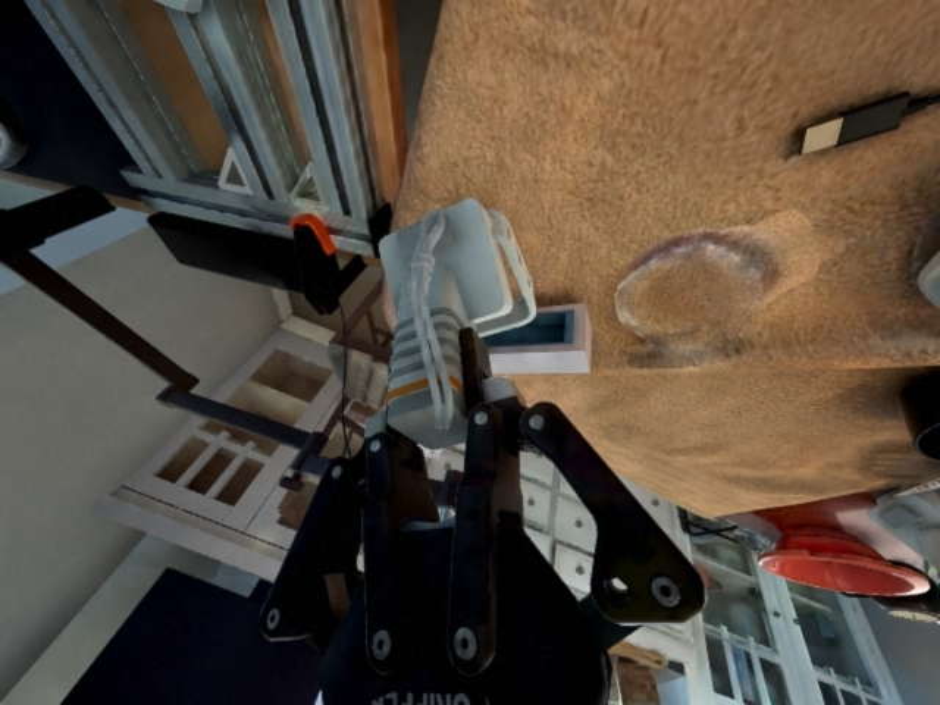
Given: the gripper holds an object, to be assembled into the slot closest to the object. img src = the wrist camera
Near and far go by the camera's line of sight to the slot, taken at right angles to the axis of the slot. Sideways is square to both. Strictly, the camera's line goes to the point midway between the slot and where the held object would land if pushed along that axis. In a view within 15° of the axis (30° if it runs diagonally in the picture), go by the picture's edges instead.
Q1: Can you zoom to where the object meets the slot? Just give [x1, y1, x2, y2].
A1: [350, 100, 650, 400]
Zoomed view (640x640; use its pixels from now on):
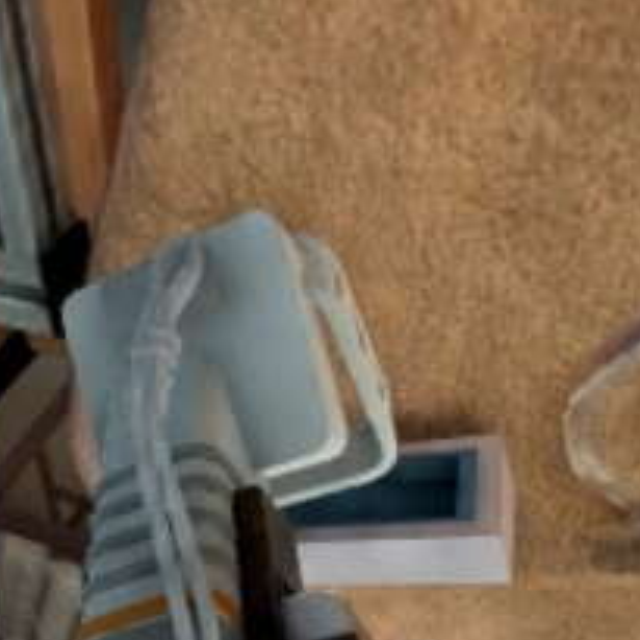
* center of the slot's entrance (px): (353, 491)
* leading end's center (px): (297, 475)
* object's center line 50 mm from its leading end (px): (233, 369)
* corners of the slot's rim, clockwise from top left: (268, 471), (459, 453), (456, 516), (257, 526)
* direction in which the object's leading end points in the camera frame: [0.42, 0.56, 0.71]
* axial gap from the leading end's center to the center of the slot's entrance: 26 mm
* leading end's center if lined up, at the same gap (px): (332, 452)
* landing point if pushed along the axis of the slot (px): (321, 513)

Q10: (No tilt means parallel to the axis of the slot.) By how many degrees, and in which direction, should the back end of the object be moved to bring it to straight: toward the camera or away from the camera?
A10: 7°, toward the camera

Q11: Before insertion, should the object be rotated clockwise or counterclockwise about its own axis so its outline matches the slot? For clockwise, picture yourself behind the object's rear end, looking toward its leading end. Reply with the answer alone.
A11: clockwise

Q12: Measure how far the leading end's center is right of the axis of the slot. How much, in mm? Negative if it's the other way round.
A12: -15
